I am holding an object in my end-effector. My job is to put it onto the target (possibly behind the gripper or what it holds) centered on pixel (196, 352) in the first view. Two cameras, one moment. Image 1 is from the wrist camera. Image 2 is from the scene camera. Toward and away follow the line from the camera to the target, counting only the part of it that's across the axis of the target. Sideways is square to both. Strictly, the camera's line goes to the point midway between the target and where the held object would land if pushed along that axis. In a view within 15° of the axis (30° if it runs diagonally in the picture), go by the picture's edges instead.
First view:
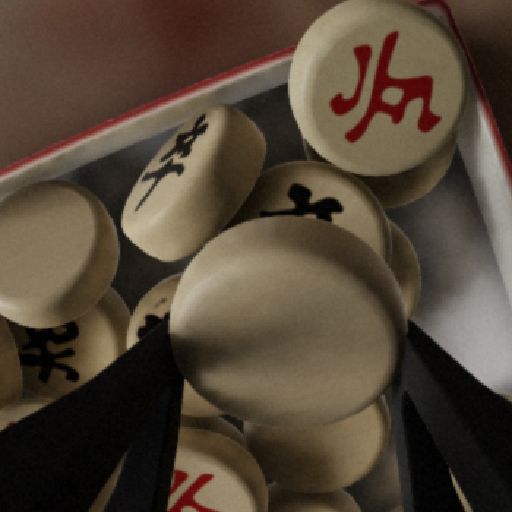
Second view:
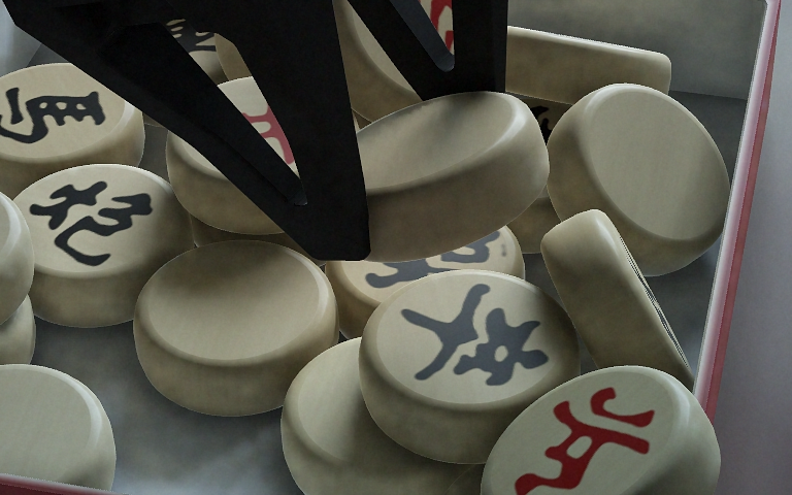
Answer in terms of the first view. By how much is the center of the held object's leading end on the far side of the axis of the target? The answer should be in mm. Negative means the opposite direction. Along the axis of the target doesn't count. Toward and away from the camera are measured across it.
-34

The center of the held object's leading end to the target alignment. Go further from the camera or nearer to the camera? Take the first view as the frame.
further

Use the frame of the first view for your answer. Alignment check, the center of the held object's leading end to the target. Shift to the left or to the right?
left

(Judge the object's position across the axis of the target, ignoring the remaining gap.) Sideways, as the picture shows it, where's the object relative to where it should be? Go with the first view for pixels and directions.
Too far right

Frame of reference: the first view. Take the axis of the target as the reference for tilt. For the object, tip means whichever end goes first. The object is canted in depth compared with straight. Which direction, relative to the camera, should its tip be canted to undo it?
Away from the camera

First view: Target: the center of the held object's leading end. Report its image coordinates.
(290, 306)

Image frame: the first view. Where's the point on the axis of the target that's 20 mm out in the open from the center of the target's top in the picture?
(183, 375)

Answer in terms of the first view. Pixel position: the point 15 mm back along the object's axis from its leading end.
(285, 354)

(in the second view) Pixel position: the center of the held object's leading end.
(445, 209)

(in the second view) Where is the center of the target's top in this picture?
(424, 253)

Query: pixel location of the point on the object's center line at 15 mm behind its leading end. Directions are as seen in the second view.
(420, 143)

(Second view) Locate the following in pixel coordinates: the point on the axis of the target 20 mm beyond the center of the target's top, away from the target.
(422, 185)

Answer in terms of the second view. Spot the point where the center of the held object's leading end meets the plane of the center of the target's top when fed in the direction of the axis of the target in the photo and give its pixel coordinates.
(447, 369)

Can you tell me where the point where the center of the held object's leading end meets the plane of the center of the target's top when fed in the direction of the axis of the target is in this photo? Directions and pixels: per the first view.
(294, 269)

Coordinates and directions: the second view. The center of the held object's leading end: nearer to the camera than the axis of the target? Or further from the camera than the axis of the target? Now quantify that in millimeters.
nearer, 38 mm

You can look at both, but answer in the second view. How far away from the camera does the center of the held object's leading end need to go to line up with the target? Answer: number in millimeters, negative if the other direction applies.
+38

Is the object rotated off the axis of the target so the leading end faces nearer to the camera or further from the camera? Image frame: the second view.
nearer

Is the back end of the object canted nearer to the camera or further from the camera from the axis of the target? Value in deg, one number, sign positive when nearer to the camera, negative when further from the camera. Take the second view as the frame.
-16
